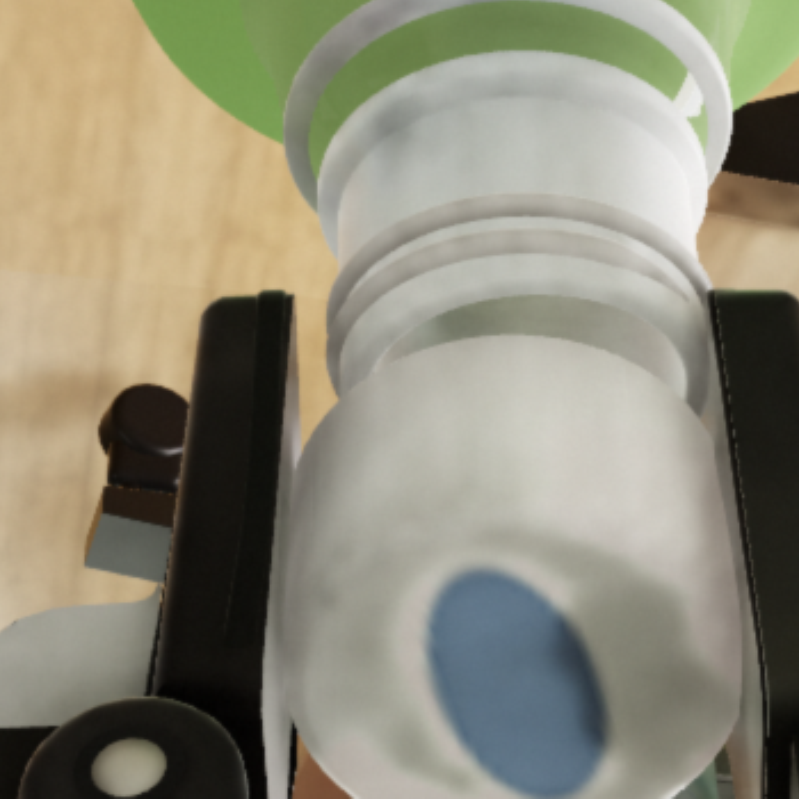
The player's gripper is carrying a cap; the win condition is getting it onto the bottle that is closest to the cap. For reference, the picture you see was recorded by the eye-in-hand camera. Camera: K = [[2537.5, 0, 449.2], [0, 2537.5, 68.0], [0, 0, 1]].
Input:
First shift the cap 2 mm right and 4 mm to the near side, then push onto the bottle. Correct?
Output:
No. Tilt the cap's rear end 15 deg to the far side, pivoting on its leading end. Then make that move, and slide it straight on.

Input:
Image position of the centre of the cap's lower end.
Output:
(508, 511)

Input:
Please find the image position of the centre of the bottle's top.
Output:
(527, 399)

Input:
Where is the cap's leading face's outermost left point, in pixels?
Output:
(289, 523)

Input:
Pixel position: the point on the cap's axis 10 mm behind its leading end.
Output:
(513, 611)

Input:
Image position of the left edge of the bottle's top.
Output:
(338, 410)

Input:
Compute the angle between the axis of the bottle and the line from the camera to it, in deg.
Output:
53 deg

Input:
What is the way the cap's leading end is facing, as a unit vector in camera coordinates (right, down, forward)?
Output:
[-0.01, -0.50, 0.87]

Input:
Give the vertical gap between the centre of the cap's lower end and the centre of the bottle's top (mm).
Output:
6 mm

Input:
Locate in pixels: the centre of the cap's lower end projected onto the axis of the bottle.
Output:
(531, 471)

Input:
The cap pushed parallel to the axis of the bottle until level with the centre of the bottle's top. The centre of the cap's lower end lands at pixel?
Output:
(504, 439)

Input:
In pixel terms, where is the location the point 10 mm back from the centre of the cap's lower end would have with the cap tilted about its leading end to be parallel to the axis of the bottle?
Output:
(515, 638)
